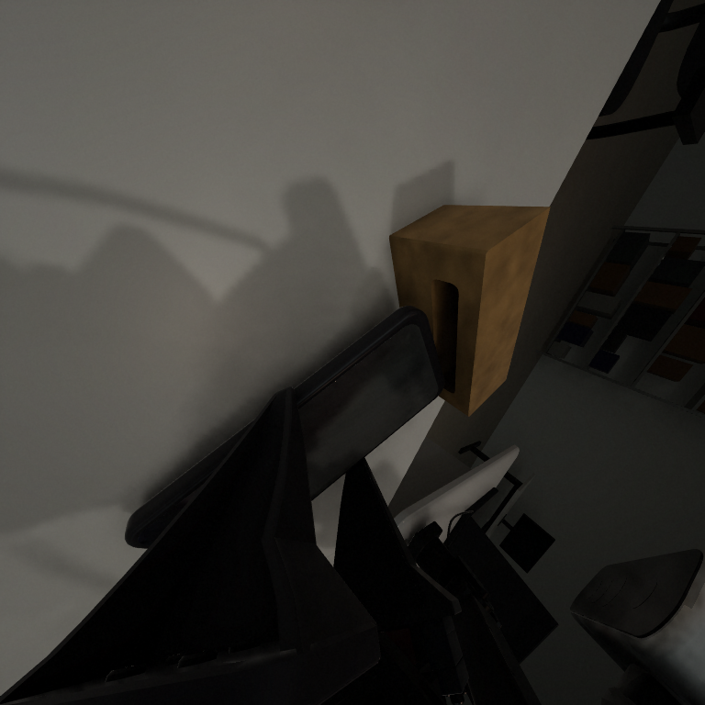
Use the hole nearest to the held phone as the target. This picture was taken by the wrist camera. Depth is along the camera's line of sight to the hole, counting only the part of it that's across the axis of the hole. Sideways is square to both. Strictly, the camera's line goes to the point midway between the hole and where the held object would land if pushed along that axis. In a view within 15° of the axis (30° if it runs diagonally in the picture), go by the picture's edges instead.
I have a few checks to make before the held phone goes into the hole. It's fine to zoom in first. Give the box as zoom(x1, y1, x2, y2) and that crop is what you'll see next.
zoom(250, 210, 570, 530)
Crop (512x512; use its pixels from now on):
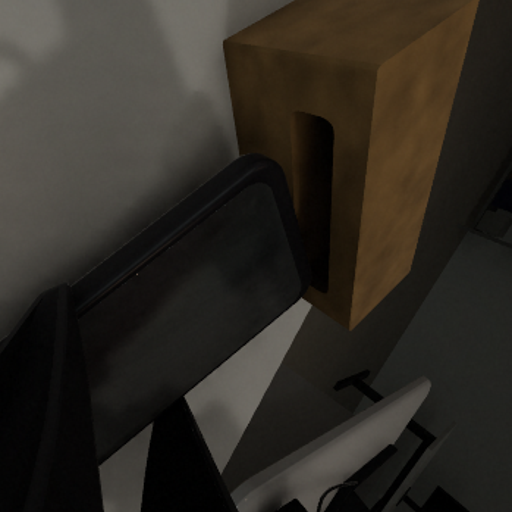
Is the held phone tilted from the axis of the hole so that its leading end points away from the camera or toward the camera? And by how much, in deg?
toward, 12.2°
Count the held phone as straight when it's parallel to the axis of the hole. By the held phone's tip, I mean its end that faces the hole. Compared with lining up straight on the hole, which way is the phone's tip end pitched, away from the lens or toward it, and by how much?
Toward the lens, 12.2°
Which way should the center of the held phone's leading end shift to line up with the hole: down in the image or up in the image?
down
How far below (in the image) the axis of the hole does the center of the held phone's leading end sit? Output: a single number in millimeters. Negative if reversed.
-2.2
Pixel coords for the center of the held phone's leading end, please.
(293, 223)
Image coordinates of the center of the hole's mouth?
(311, 217)
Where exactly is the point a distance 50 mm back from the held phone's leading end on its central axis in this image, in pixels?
(183, 312)
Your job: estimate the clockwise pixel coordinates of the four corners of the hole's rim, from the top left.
(289, 108), (334, 120), (327, 296), (297, 277)
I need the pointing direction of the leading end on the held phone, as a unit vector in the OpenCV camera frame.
[0.79, -0.61, 0.09]
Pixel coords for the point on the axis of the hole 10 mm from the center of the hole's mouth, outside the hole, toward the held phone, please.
(292, 232)
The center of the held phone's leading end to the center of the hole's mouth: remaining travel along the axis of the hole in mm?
6.9 mm
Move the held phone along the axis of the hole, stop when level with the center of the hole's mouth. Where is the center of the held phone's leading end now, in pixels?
(306, 213)
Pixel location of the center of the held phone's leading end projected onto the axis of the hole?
(298, 227)
